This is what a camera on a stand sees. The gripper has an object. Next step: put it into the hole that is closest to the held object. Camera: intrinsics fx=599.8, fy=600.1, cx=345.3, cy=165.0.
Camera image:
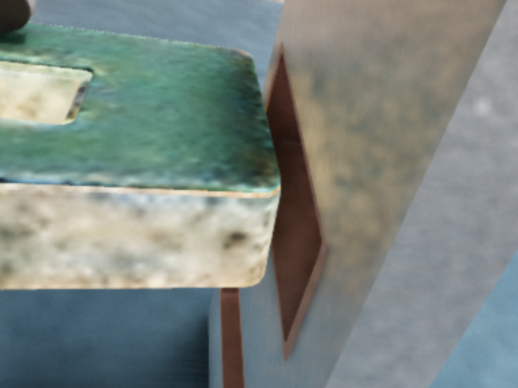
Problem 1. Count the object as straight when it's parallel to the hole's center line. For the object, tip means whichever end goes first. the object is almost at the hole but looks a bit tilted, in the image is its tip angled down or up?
its tip is angled up.
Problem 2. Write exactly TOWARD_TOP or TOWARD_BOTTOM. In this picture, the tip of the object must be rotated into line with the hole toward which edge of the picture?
TOWARD_BOTTOM
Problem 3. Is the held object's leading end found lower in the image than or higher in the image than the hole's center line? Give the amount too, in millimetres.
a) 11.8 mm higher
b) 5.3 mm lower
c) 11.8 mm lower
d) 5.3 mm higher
d
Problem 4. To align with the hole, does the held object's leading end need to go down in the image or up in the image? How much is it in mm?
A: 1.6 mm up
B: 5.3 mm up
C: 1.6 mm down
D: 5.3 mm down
D
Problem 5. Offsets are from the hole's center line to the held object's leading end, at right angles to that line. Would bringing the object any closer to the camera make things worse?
No
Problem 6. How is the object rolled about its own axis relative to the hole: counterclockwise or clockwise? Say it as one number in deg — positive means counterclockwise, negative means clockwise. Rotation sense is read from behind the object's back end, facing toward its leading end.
5.1
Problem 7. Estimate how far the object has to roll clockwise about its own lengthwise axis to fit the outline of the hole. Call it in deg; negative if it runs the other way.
5.1
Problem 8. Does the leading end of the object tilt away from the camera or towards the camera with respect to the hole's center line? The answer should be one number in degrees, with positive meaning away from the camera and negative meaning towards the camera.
-1.3
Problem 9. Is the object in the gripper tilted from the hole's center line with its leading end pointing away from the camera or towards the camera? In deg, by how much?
towards, 1.3°
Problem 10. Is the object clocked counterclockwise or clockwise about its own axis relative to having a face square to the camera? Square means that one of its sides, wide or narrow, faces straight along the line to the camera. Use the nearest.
clockwise
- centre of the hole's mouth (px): (283, 178)
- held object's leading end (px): (259, 154)
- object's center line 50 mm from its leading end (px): (44, 139)
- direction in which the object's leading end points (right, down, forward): [0.95, 0.07, 0.30]
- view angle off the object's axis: 81.0°
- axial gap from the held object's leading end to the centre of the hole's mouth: 4.2 mm
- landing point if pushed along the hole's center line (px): (276, 156)
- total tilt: 3.0°
